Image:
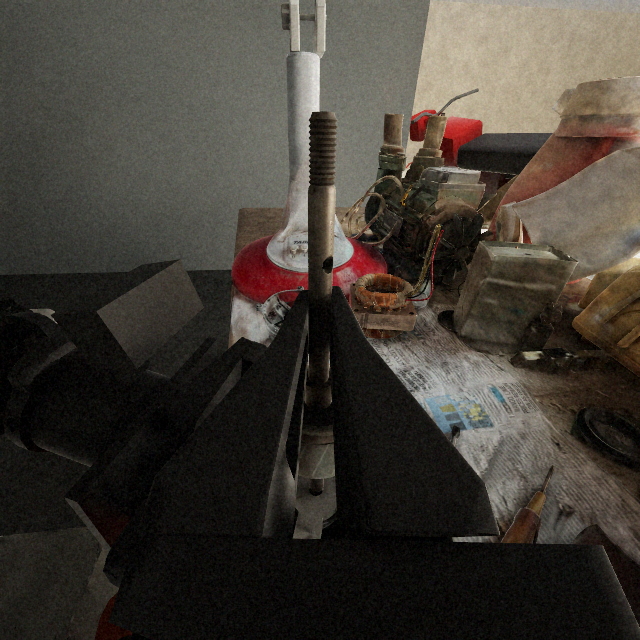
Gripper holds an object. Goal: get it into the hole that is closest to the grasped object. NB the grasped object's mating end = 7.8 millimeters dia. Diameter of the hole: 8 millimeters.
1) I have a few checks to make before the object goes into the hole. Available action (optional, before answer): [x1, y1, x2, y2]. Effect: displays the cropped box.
[260, 440, 360, 540]
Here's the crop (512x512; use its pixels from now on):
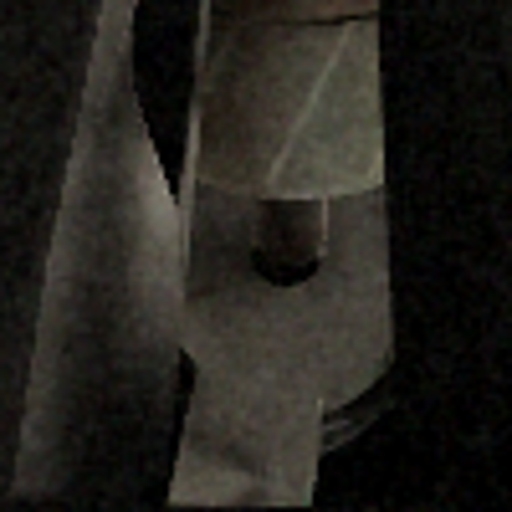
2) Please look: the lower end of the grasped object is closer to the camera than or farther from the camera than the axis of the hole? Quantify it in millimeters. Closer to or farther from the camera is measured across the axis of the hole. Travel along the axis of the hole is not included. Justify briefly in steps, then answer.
Leading end at [290, 231], hole at [286, 246]
Gap along the axis ≈ 4.5 mm
Pushed straight in, it lands at [289, 251]
Its miss has a component of 5.4 px closer to the camera
Scale that way ≈ 9.48 px/mm
Offset = 5.4 / 9.48 = 0.6 mm
Answer: 0.6 mm closer
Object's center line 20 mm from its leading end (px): [292, 116]
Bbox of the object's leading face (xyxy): [254, 196, 326, 267]
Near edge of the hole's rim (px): [285, 286]
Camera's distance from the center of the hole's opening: 19.0 cm
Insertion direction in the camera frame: [-0.02, 0.82, 0.57]
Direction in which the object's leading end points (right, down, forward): [-0.02, 0.87, 0.50]
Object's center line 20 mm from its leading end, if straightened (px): [292, 131]
